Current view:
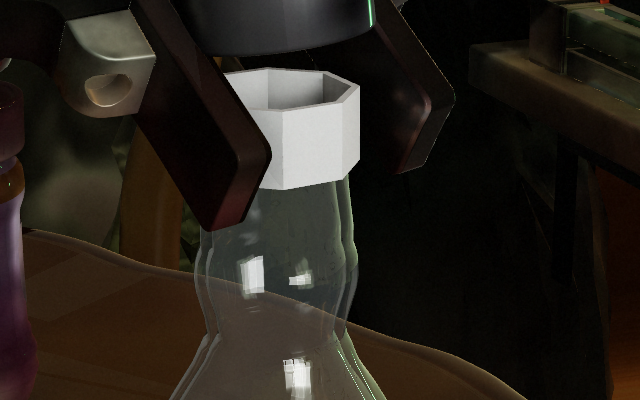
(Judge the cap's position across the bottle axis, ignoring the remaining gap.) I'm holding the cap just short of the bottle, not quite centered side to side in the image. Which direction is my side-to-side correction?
Leftward.
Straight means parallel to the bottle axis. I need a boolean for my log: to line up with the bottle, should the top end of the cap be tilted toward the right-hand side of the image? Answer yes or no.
yes
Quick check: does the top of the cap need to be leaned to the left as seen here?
No.
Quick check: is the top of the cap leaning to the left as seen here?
Yes.
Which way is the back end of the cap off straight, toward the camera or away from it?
Away from the camera, by 4.0°.
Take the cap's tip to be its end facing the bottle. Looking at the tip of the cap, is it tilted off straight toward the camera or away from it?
Toward
